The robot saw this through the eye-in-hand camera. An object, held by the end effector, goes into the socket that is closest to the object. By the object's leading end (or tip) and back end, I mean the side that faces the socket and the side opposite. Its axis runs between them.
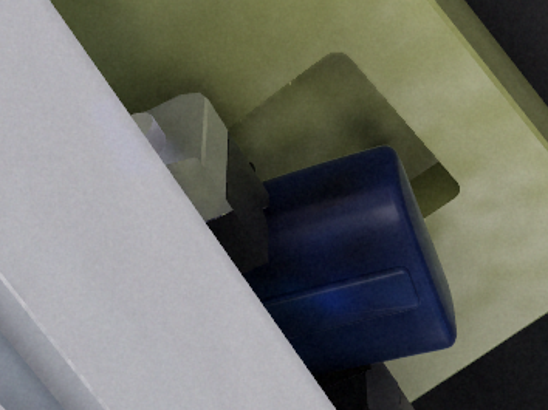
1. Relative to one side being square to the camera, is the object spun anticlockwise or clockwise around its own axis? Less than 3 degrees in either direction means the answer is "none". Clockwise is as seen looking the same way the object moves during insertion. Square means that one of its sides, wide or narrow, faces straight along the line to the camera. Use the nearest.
anticlockwise
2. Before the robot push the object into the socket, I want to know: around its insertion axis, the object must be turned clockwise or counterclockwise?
Counterclockwise
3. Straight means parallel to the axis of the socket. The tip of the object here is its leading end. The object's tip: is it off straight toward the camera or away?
Away, by 5.1°.
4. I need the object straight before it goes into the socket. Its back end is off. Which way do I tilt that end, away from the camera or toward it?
Away from the camera.
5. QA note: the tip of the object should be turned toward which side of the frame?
Left
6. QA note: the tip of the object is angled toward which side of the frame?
Right
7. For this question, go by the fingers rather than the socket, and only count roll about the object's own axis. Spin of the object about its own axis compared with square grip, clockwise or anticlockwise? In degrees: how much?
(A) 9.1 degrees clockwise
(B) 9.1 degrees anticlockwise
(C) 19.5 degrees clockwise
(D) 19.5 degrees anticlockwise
A
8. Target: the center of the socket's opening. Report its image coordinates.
(268, 217)
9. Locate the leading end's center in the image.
(277, 251)
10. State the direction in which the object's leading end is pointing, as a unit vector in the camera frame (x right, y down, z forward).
[0.03, -0.60, 0.80]
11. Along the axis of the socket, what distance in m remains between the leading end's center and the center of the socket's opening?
0.0069 m
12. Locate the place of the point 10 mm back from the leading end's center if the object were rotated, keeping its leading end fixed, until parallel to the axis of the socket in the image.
(293, 302)
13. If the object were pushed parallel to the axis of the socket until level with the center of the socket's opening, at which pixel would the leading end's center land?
(266, 218)
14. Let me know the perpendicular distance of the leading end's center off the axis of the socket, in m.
0.0003
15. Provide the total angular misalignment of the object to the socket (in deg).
13.6
